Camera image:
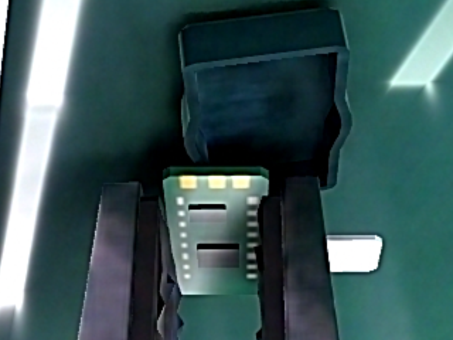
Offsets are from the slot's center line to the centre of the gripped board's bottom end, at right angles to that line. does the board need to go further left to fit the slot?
no
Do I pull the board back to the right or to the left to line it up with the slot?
right
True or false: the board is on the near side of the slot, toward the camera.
False
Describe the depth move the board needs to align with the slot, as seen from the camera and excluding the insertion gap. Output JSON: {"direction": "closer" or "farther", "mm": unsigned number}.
{"direction": "closer", "mm": 18.3}
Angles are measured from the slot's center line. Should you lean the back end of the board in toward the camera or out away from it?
away
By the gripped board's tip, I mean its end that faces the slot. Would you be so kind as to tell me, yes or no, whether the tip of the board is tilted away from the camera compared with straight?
Yes
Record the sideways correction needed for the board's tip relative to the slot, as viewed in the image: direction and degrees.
Left, 7°
